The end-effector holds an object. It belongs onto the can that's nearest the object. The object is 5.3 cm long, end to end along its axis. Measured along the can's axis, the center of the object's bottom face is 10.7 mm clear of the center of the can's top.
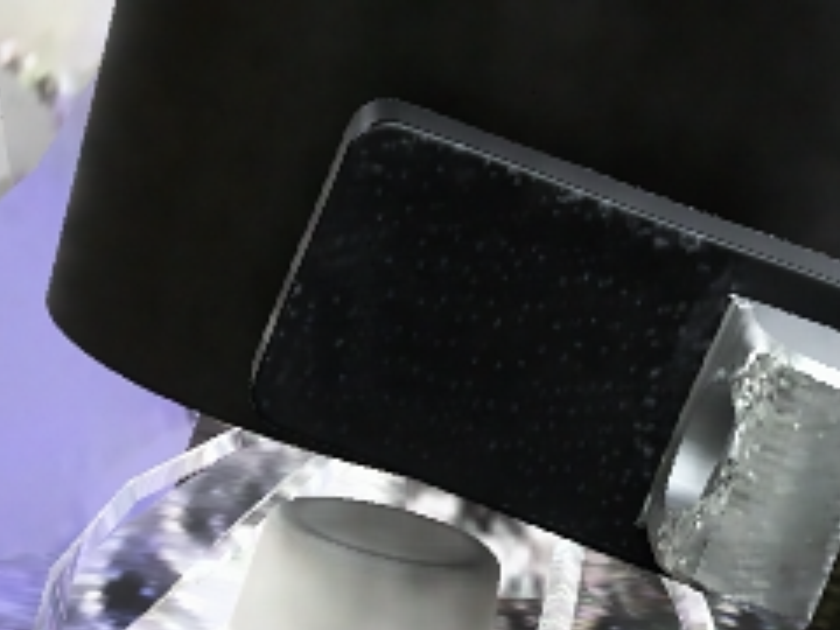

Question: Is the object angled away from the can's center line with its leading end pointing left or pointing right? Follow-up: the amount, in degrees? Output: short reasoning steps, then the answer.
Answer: Leading end at [421, 383]
20 mm back along its center line: [487, 104]
If it were straight, that would be at [489, 104]
The difference has a component of 1.4 px left
At about 14.75 px/mm, that's 1.4 / 14.75 = 0.1 mm
Its top leans asin(0.1 / 20) = 0° that way
Answer: 0°
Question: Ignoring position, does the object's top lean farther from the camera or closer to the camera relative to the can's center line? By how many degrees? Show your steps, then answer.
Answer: Leading end at [421, 383]
20 mm back along its center line: [487, 104]
If it were straight, that would be at [489, 104]
The difference has a component of 0.8 px closer to the camera
At about 2.73 px/mm, that's 0.8 / 2.73 = 0.3 mm
Its top leans asin(0.3 / 20) = 1° that way, so its leading end points farther from the camera
Answer: 1° closer
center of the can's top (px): [386, 531]
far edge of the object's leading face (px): [442, 299]
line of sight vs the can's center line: 76°
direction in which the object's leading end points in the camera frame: [-0.23, 0.94, 0.27]
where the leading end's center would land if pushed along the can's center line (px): [386, 530]
